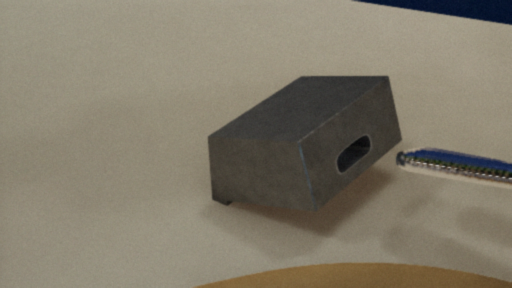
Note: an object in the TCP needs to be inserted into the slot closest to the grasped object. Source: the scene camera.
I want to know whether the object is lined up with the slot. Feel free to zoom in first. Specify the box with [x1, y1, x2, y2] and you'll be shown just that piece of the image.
[262, 20, 512, 270]
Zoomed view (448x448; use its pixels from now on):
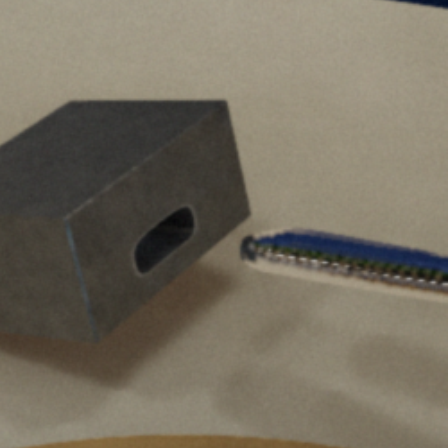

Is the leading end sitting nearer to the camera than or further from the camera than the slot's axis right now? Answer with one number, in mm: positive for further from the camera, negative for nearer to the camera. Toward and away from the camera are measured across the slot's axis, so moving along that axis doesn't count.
3.9

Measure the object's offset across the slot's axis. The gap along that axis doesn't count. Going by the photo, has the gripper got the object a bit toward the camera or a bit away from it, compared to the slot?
A bit away from the camera, 3.9 mm.

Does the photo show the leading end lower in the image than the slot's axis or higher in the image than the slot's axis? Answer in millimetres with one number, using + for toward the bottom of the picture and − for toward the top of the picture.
-0.3

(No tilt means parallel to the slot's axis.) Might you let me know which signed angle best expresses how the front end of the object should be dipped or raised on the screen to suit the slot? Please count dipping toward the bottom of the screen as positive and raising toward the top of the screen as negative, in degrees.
+6°

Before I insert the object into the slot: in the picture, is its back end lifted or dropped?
Dropped

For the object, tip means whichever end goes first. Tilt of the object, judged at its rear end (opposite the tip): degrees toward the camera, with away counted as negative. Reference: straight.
-4°

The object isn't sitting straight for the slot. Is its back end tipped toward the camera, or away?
Away

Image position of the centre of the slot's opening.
(164, 238)

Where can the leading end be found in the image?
(249, 242)

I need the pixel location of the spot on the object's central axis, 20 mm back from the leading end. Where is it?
(345, 260)

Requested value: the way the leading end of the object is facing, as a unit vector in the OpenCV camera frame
[-0.78, -0.16, 0.60]

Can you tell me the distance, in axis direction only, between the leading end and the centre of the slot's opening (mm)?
17.1

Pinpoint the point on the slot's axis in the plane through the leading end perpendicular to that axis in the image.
(238, 243)

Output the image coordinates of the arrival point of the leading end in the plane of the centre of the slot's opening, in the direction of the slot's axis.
(176, 237)
